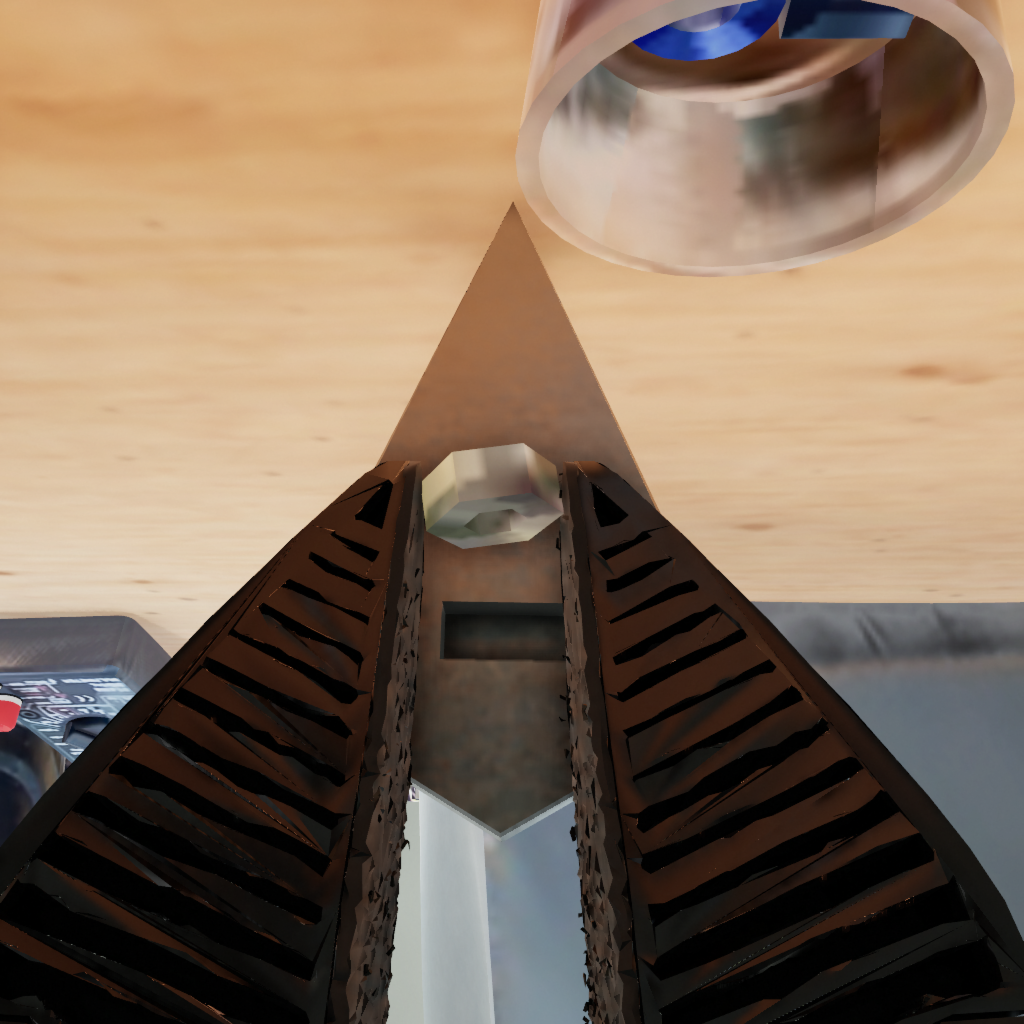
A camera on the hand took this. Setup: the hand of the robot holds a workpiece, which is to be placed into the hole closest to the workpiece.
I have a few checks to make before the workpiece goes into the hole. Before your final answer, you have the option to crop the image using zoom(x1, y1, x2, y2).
zoom(330, 400, 640, 710)
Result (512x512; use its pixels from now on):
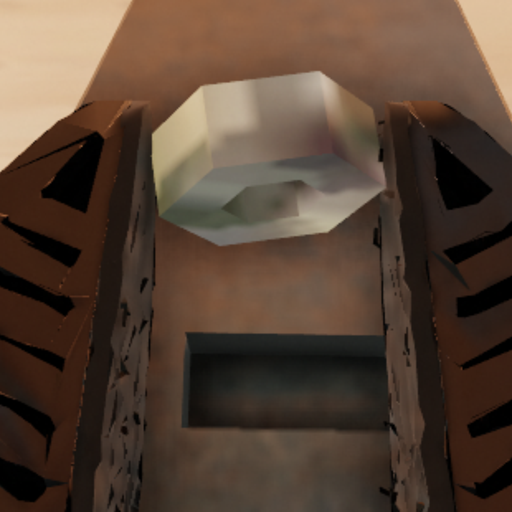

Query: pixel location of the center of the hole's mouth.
[288, 381]

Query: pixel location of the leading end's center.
[267, 200]

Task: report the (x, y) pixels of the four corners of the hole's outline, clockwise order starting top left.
[184, 332], [393, 335], [392, 431], [181, 427]

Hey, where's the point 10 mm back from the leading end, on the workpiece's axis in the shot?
[266, 129]

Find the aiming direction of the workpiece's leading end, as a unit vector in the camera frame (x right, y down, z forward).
[-0.01, 0.40, 0.92]

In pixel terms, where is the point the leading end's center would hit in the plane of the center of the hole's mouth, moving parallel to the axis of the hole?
[274, 298]

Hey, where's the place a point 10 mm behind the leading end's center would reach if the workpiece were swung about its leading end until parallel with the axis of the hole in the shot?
[264, 145]

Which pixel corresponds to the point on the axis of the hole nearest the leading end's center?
[284, 298]

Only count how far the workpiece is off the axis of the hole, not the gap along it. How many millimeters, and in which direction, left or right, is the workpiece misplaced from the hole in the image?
1 mm, left

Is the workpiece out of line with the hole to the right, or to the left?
left

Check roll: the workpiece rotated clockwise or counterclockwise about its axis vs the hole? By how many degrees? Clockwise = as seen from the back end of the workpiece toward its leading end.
counterclockwise, 9 deg

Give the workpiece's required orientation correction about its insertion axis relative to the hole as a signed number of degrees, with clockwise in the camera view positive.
9°

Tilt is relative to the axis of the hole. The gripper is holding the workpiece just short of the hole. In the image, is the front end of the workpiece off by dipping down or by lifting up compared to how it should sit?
down

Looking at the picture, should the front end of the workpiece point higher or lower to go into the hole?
higher

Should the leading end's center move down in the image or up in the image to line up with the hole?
down

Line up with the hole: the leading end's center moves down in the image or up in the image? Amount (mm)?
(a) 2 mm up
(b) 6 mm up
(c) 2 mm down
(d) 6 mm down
d

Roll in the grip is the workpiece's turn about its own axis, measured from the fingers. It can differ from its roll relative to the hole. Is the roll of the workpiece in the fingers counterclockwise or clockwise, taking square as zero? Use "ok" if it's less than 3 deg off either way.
counterclockwise
